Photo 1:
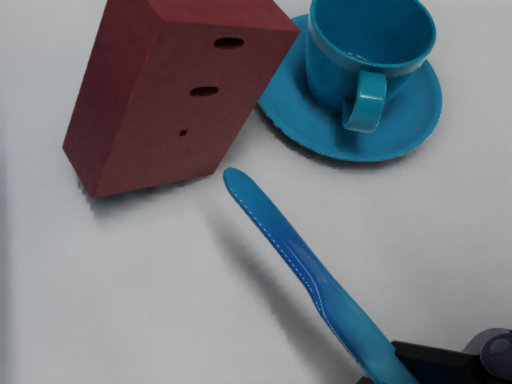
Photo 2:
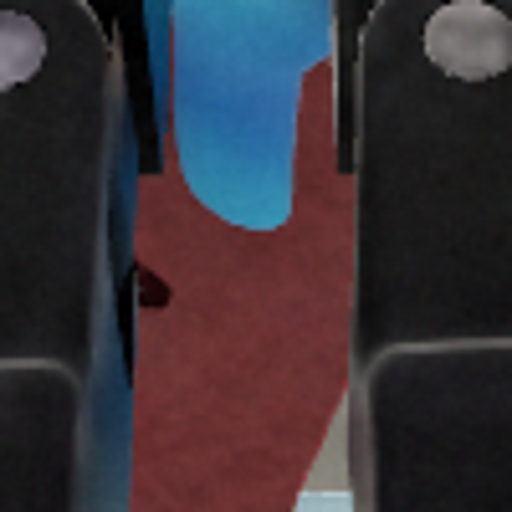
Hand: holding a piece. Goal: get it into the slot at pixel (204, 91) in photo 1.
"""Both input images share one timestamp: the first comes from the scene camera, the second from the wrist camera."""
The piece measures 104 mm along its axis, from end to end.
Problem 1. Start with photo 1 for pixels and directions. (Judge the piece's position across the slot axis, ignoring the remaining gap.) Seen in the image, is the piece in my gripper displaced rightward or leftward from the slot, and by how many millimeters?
Leftward, 9.4 mm
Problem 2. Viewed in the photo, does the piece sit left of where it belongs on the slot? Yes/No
Yes
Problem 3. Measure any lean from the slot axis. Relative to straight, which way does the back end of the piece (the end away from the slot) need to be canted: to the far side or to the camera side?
Camera side
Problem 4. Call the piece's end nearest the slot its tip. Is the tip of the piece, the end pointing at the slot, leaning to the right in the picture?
No
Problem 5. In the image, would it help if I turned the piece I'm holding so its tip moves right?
Yes
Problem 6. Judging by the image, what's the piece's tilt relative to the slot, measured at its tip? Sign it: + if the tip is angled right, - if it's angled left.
-3°
